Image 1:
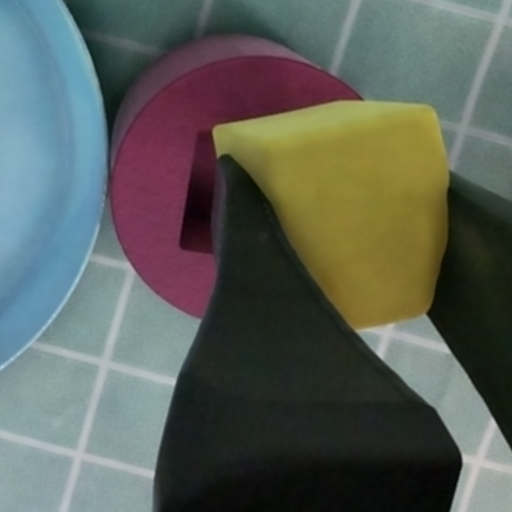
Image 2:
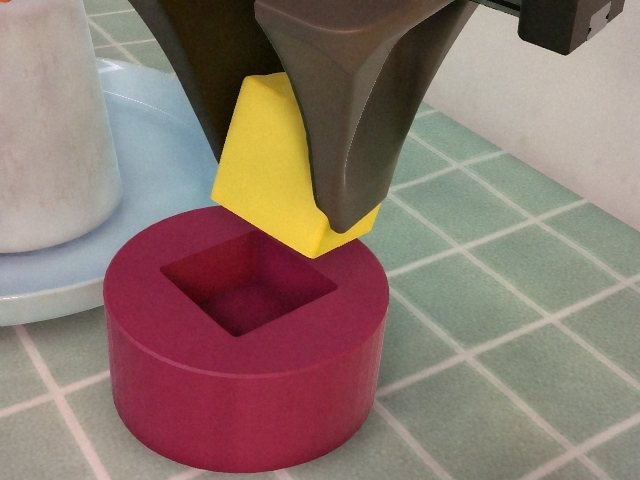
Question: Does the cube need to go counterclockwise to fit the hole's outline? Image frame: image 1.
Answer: No
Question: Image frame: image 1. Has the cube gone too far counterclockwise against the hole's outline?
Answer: Yes
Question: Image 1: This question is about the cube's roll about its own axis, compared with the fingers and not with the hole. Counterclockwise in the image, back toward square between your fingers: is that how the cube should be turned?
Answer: No
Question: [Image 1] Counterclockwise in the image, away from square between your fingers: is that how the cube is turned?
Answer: Yes
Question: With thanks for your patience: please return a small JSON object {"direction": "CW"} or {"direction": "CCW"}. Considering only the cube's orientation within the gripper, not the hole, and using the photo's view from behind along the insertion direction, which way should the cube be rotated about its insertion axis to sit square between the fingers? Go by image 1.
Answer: {"direction": "CW"}
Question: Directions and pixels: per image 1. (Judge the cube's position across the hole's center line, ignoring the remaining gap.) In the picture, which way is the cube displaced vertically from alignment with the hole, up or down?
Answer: Up
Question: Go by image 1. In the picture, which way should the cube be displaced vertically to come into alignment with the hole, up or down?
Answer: Down
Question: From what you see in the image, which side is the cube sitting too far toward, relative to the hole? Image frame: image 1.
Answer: The right
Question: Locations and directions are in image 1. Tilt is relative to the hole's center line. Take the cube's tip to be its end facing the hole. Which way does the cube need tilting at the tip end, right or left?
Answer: Right
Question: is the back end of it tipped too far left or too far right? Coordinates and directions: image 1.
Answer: right
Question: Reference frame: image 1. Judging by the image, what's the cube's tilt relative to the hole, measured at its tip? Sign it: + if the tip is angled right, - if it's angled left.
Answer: -6°
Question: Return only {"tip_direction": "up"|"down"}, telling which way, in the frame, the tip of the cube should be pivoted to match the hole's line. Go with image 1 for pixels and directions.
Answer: {"tip_direction": "up"}
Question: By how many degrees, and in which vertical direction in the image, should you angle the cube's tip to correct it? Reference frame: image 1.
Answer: 15° up
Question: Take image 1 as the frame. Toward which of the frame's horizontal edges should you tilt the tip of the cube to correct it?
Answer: Toward the top edge
